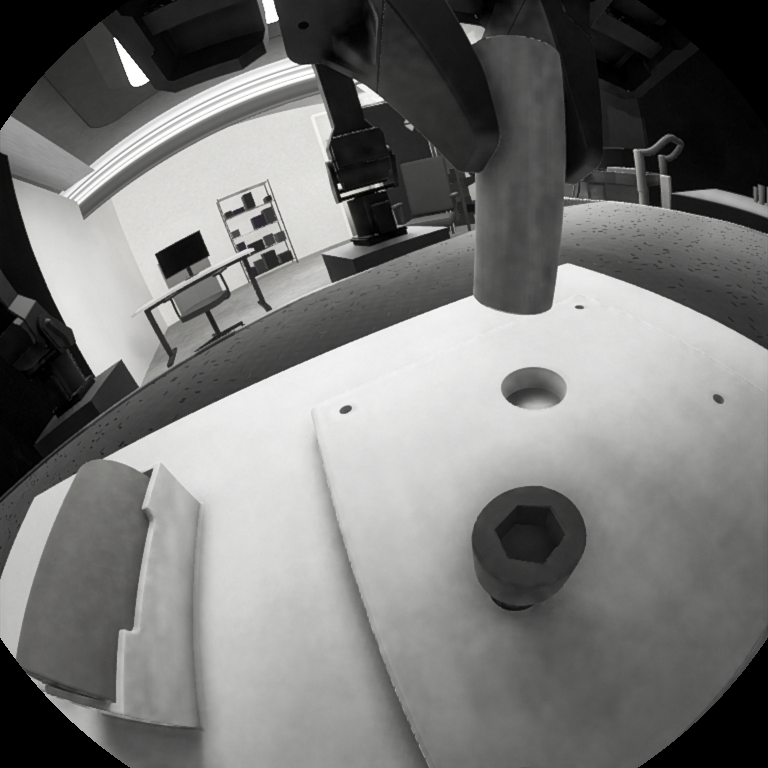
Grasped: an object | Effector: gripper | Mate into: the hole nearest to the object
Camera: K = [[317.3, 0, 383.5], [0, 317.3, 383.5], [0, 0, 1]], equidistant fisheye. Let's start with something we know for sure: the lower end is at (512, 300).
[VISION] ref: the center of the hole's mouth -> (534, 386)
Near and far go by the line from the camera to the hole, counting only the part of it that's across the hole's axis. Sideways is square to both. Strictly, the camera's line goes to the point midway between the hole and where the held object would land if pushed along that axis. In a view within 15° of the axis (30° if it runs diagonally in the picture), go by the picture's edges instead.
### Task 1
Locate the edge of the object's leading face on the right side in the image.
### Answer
(551, 305)

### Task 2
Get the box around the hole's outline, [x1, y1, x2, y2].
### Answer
[501, 366, 566, 409]

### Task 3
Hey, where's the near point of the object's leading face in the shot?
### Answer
(513, 315)

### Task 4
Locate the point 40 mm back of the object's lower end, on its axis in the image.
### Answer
(517, 94)

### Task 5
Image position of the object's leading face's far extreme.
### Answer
(512, 287)

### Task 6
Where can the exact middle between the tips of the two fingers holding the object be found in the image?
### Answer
(539, 170)

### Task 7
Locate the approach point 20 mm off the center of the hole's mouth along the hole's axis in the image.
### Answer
(533, 314)

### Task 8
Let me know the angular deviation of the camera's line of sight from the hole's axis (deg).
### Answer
52°

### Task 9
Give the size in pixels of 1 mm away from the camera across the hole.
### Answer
2.5

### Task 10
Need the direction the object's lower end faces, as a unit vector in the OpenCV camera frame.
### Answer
[0.07, 0.81, 0.58]

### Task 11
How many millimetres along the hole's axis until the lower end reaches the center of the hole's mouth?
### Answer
25.8 mm

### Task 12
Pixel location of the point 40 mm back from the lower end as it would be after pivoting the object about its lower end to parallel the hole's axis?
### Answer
(473, 93)

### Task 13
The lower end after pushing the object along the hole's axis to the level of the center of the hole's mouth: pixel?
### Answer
(517, 399)

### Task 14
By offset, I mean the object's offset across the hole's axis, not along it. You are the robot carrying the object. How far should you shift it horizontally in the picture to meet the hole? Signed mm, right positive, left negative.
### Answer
+4.2 mm

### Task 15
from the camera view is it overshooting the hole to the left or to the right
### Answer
to the left

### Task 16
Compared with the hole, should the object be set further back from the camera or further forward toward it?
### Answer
Further back

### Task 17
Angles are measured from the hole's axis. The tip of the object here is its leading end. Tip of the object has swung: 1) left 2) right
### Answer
1

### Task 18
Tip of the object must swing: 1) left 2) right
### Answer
2
